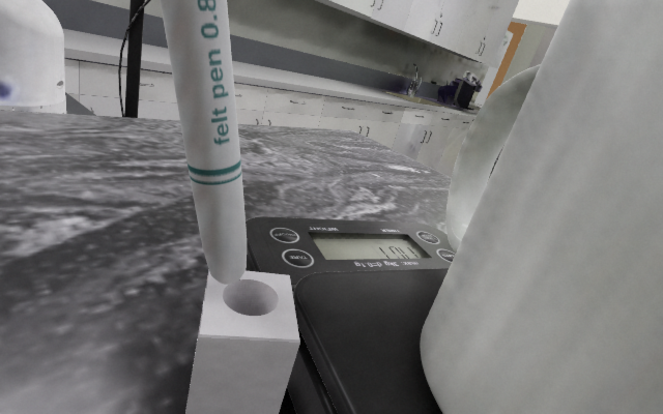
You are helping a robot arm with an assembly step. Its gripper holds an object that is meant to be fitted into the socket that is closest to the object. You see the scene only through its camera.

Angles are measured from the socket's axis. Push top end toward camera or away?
away
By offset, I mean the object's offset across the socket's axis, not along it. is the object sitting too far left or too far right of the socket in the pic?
too far left
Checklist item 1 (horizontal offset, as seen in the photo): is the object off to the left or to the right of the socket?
Left
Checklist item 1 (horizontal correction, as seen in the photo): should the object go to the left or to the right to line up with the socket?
Right
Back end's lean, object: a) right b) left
b
